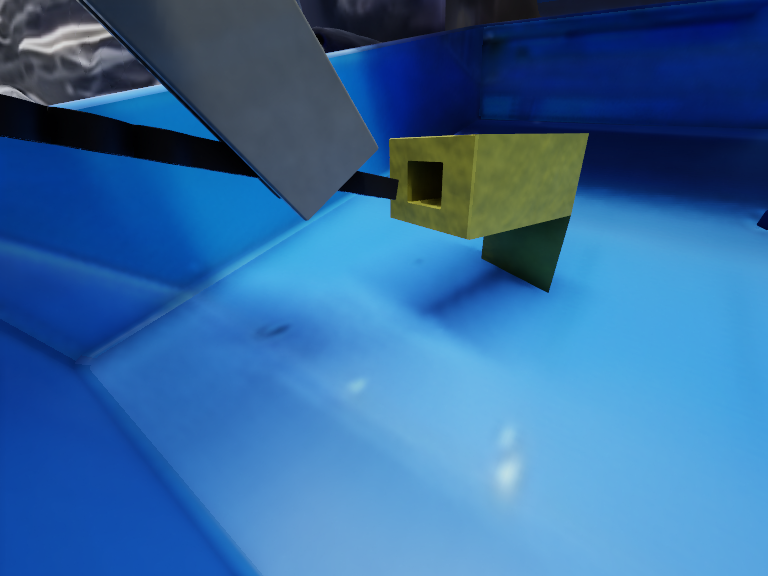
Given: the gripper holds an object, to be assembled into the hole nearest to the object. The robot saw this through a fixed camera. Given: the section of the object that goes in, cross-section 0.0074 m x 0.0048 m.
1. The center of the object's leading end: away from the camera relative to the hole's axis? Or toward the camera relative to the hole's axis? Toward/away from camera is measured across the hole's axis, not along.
Away
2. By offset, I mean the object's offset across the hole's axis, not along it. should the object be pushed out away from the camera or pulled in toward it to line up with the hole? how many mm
pulled in toward the camera, 6.7 mm
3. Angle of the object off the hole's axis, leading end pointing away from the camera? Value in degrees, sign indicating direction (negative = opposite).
2
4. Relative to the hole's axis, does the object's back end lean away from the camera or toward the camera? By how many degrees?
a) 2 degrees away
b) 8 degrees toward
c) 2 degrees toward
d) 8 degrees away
c
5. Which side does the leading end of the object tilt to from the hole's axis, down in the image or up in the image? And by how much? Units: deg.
Down, 13 degrees
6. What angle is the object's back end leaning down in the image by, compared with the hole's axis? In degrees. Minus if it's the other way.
-13
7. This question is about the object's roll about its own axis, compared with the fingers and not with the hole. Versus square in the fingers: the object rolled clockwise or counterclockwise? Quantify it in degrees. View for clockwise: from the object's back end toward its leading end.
Counterclockwise, 10 degrees
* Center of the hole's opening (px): (423, 184)
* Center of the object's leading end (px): (388, 189)
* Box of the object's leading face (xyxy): [378, 178, 398, 200]
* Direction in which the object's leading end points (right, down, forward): [0.81, -0.03, 0.59]
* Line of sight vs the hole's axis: 50 degrees
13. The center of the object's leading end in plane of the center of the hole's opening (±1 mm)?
No
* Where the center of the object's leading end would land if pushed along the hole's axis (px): (407, 187)
